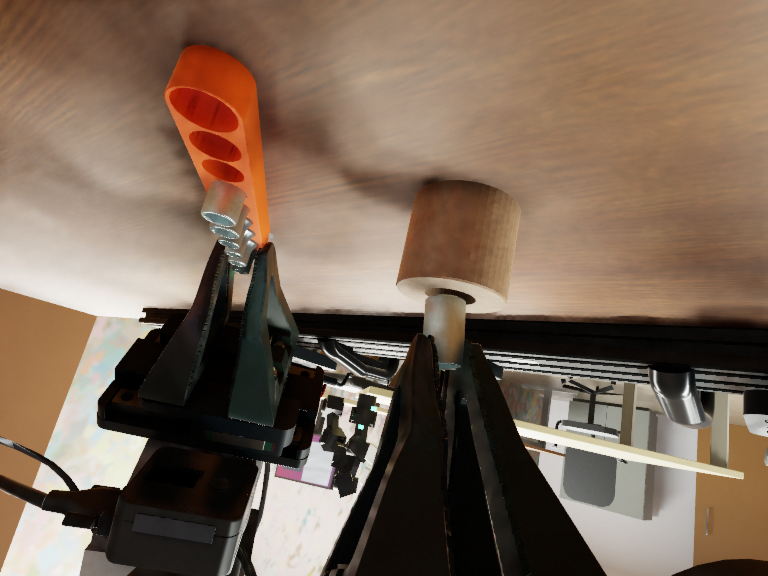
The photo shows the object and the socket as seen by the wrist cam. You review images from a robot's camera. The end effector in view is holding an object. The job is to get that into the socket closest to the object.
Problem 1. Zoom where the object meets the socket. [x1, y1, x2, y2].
[360, 250, 510, 400]
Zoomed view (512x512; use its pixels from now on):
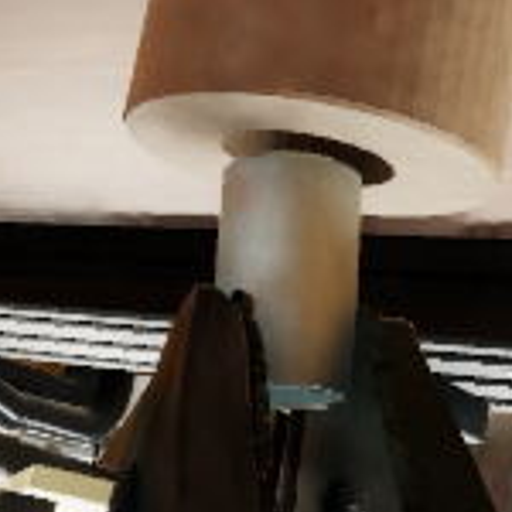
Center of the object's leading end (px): (292, 171)
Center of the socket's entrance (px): (307, 159)
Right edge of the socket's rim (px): (395, 176)
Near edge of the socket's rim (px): (312, 134)
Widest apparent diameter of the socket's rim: 177 px
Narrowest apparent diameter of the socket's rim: 49 px
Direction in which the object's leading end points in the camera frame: [0.10, -0.94, 0.32]
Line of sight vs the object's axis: 72 degrees
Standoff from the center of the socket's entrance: 2.0 mm
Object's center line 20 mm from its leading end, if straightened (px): (251, 389)
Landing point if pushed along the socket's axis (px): (296, 150)
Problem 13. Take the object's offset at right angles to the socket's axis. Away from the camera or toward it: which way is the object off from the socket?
toward
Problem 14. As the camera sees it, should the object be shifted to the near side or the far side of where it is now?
the far side
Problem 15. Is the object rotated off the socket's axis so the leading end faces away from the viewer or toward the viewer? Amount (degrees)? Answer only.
Away, 2 degrees
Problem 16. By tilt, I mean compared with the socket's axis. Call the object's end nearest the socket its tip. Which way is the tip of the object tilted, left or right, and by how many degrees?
Left, 7 degrees
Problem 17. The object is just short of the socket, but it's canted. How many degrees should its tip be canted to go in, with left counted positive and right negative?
-7°
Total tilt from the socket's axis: 7 degrees
